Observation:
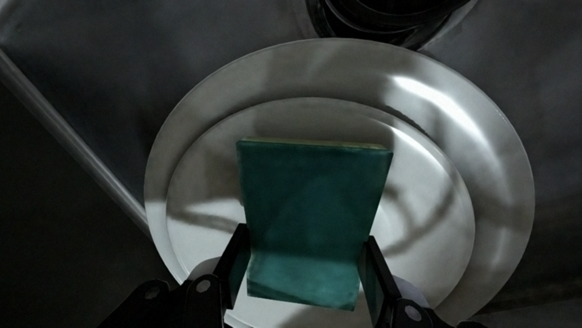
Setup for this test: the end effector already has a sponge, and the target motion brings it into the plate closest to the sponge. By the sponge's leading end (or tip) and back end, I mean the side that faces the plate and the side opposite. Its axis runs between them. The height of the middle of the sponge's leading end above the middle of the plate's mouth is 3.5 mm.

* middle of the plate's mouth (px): (305, 255)
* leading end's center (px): (304, 225)
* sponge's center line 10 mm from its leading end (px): (304, 236)
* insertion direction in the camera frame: [0.12, -0.36, 0.93]
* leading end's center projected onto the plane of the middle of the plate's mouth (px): (304, 221)

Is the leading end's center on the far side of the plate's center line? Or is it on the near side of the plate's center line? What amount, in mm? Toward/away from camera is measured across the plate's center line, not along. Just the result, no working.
29.2 mm to the near side

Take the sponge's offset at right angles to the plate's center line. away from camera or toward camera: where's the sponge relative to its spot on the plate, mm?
toward camera, 29.2 mm

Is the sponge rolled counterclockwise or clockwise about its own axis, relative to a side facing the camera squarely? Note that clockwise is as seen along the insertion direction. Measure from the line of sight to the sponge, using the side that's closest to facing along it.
clockwise

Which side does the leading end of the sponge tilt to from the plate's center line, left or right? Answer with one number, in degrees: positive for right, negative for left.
-1.4

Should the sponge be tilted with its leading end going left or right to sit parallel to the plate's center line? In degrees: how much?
1.4° right

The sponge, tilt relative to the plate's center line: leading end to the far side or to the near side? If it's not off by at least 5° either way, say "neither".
neither
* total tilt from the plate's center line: 1.6°
